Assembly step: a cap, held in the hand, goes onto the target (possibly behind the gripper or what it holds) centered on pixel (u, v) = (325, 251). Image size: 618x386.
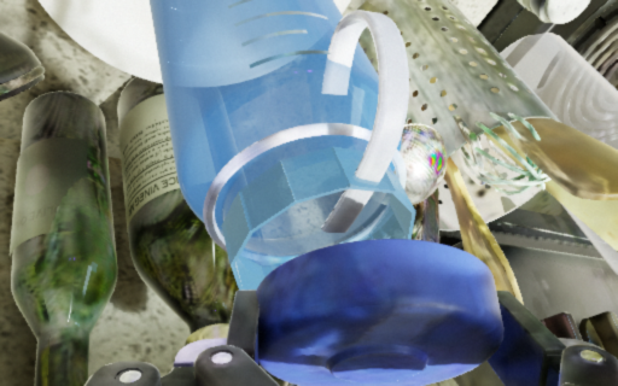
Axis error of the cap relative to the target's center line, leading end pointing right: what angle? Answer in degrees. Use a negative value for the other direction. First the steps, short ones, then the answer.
Leading end at (373, 295)
20 mm back along its center line: (379, 358)
If it were straight, that would be at (398, 354)
The difference has a component of 18.8 px left
At about 3.44 px/mm, that's 18.8 / 3.44 = 5.5 mm
Its back end leans asin(5.5 / 20) = 16° that way, so its leading end points right
Final answer: 16
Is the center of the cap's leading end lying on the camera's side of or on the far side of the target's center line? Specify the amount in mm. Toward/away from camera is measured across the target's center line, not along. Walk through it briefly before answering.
Leading end at (373, 295), target at (325, 251)
Gap along the axis ≈ 22.8 mm
Pushed straight on, it lands at (348, 237)
Its miss has a component of 4.3 px towards the camera
Scale that way ≈ 1.5 px/mm
Offset = 4.3 / 1.5 = 2.9 mm
Final answer: 2.9 mm to the camera's side
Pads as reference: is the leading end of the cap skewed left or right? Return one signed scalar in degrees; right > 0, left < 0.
0
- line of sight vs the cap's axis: 65°
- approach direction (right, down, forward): [-0.29, -0.74, 0.61]
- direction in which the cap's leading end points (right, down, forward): [-0.02, -0.80, 0.60]
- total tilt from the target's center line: 16°
